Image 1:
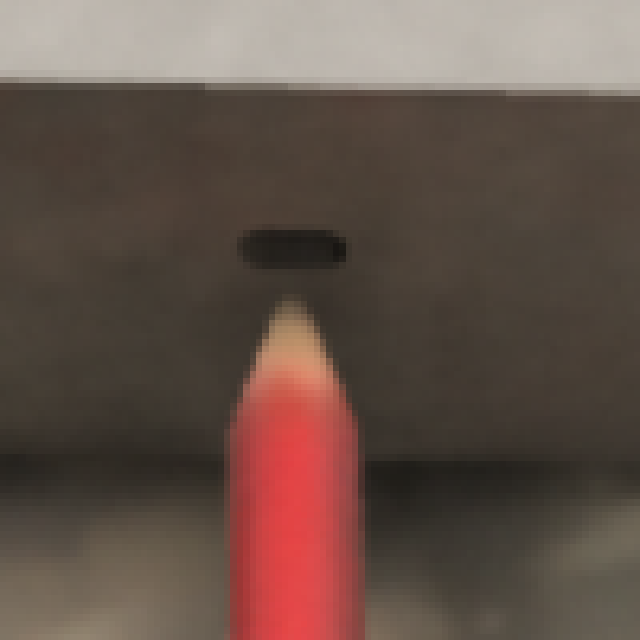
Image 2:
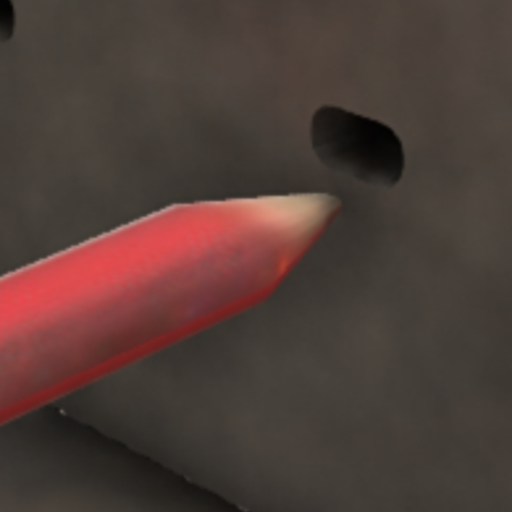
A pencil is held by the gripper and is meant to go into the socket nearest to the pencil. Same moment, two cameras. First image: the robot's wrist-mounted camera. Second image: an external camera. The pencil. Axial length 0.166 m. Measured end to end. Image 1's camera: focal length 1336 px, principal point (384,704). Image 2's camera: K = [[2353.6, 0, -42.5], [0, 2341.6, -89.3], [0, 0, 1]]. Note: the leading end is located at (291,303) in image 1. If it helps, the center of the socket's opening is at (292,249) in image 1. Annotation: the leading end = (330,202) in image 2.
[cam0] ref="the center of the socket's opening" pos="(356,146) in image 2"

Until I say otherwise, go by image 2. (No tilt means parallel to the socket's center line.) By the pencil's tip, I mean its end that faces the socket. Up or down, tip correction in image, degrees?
Down 3°
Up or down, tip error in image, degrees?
Up 3°
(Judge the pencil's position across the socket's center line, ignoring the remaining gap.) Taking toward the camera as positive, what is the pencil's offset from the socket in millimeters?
-2.5 mm
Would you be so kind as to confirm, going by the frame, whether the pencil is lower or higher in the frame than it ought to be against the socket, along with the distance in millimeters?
Lower, 3.9 mm
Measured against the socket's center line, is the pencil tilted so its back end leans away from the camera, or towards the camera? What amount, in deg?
0°
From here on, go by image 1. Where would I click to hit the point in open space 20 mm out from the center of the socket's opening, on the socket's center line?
(290,424)
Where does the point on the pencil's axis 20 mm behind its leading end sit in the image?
(295,479)
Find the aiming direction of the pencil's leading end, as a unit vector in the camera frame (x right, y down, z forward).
[-0.04, -0.96, 0.29]
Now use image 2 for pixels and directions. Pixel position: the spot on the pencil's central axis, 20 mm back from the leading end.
(174,271)
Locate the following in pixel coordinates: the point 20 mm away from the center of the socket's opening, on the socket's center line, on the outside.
(198,201)
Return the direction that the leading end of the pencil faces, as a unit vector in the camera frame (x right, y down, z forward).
[0.75, -0.21, 0.63]
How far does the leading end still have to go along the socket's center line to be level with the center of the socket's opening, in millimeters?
3.0 mm
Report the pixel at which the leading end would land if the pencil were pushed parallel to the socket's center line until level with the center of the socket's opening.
(352,194)
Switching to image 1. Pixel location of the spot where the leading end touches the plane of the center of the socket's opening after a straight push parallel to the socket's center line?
(292,278)
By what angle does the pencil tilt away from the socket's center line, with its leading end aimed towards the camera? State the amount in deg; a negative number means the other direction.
2
